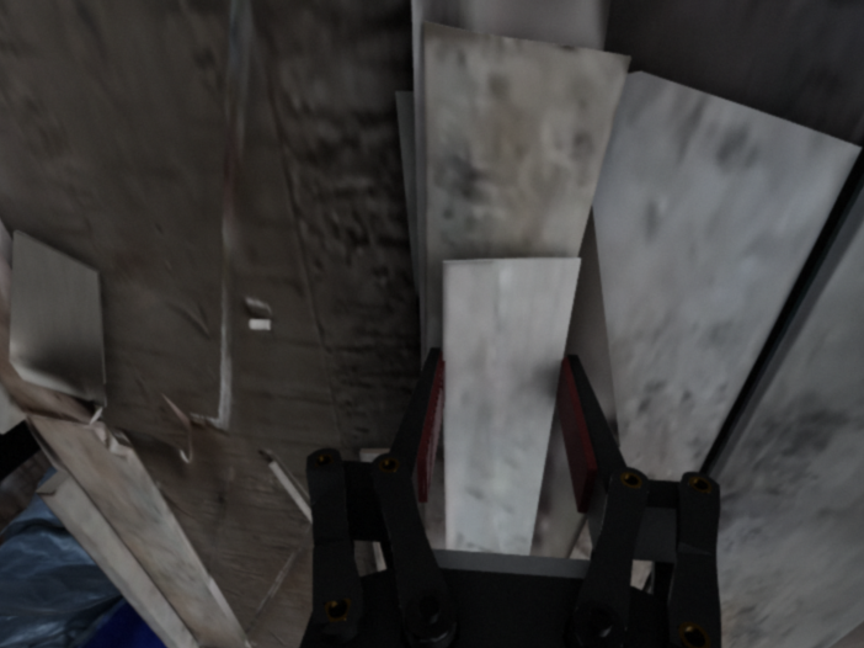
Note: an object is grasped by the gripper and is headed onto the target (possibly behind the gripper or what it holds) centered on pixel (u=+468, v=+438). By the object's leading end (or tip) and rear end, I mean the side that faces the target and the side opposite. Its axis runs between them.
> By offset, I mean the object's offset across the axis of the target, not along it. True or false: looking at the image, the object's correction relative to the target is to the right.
False
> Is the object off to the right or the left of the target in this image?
The right
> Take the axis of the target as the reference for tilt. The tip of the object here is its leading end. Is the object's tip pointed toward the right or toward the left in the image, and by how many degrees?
Toward the left, 11°
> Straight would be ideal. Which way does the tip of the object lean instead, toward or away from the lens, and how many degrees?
Away from the lens, 8°
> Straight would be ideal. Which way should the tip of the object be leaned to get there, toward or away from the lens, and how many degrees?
Toward the lens, 8°
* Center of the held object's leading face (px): [494, 468]
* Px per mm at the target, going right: 1.8
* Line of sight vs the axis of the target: 47°
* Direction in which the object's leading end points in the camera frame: [-0.05, -0.48, 0.87]
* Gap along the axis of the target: 18.6 mm
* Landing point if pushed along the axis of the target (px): [497, 442]
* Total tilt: 13°
